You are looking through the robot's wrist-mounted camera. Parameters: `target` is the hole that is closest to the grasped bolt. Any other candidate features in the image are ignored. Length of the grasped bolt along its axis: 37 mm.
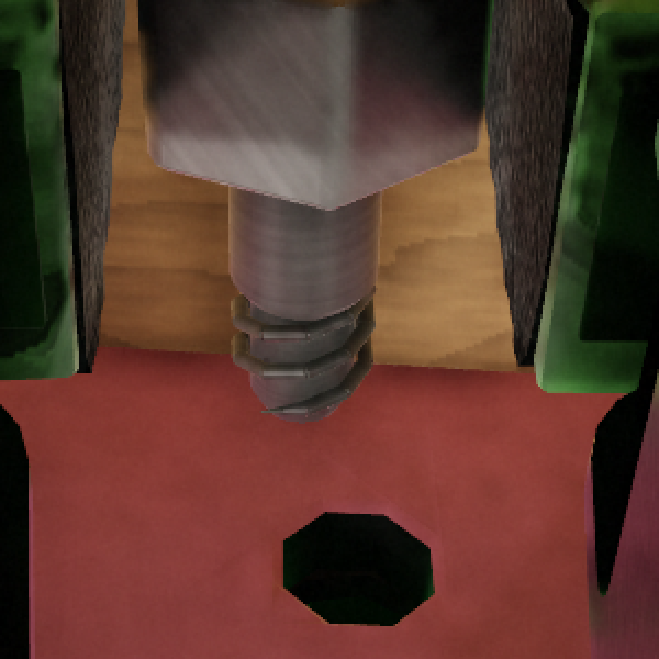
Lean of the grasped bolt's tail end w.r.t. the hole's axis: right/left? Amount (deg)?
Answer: 5 deg left

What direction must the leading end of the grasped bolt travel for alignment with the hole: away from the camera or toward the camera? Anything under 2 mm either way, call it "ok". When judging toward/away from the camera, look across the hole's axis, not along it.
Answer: ok
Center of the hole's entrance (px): x=359, y=560
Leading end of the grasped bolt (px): x=301, y=400
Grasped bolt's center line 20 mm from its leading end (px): x=306, y=158
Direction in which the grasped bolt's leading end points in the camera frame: [-0.06, 0.82, 0.57]
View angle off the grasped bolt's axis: 50 deg
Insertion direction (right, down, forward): [-0.14, 0.81, 0.57]
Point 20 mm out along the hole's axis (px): x=394, y=355
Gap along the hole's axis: 15.1 mm
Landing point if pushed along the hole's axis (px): x=281, y=552
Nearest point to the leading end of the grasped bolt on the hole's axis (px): x=384, y=409
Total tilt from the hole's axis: 5 deg
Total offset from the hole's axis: 5.9 mm
